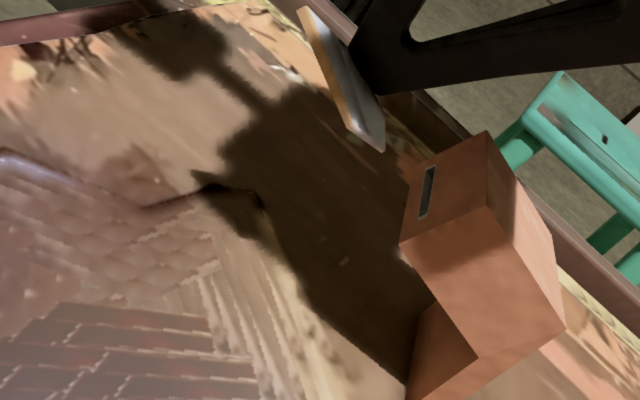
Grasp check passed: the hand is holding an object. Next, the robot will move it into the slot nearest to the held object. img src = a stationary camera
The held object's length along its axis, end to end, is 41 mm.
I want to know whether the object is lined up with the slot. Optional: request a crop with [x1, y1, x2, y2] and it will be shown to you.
[140, 0, 530, 390]
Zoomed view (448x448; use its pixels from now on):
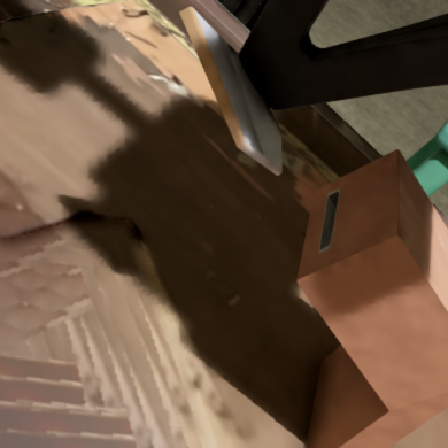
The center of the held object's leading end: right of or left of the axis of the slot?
Left
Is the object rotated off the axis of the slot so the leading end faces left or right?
Left
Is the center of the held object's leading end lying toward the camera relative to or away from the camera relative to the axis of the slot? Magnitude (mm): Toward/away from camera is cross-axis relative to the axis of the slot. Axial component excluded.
Toward, 3.1 mm
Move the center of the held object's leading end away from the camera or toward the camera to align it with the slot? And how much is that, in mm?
Away, 3.1 mm
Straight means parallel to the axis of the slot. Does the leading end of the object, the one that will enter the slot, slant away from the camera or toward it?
away
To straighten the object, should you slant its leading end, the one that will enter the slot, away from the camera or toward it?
toward
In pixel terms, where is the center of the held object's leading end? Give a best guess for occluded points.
(281, 166)
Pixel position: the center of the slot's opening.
(329, 218)
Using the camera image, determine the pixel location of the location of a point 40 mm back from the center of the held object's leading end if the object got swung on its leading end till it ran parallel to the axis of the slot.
(178, 14)
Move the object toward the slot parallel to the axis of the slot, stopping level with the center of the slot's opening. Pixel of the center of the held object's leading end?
(324, 228)
